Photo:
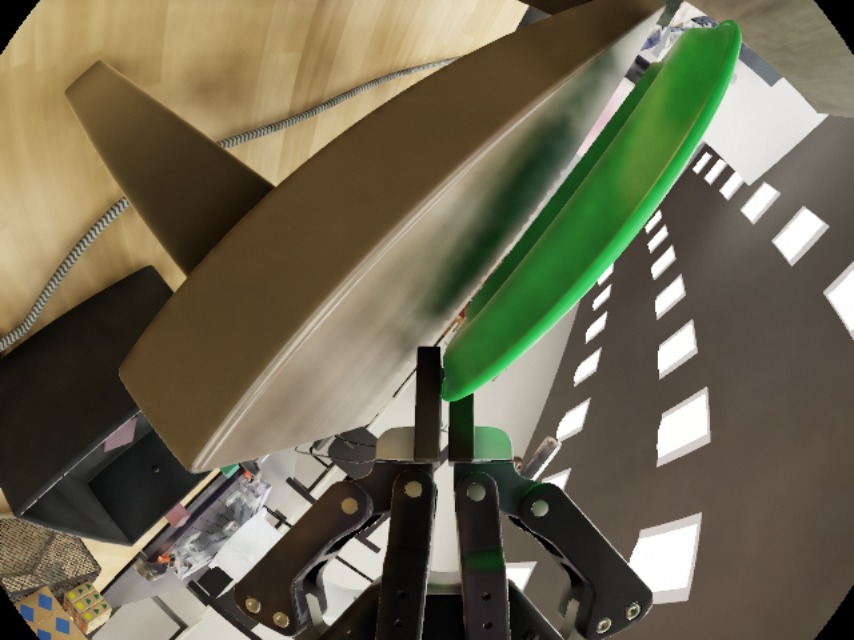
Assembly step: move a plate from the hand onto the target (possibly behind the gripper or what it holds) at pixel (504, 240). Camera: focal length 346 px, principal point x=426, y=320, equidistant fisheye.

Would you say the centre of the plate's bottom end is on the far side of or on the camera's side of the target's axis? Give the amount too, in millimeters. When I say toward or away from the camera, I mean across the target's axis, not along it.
Hard to tell from this view: somewhere between 22.0 mm to the camera's side and 1.0 mm to the camera's side. A closer look or another angle would help.
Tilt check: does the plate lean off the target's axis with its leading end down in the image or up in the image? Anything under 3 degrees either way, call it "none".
none
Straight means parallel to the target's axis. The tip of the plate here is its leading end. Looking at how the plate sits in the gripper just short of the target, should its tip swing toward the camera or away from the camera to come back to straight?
Its tip should swing 2° away from the camera.
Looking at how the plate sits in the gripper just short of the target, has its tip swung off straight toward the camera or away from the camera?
Its tip has swung 2° toward the camera.
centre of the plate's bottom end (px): x=559, y=186
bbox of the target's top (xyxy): [195, 4, 668, 484]
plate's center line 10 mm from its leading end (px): x=580, y=203
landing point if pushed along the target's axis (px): x=546, y=177
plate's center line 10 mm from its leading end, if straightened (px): x=580, y=202
